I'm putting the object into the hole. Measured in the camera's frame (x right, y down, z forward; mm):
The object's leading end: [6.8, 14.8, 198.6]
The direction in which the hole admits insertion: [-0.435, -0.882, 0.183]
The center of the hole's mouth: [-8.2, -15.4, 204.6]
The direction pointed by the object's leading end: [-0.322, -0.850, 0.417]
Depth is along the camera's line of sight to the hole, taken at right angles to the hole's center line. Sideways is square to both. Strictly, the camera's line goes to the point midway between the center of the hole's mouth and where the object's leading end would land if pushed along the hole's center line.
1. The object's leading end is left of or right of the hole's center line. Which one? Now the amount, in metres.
0.000 m
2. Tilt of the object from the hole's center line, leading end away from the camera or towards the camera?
away
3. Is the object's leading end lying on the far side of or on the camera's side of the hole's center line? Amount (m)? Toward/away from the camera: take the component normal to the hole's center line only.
0.000 m
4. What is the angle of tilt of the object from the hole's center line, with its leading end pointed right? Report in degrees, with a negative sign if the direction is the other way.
5.1
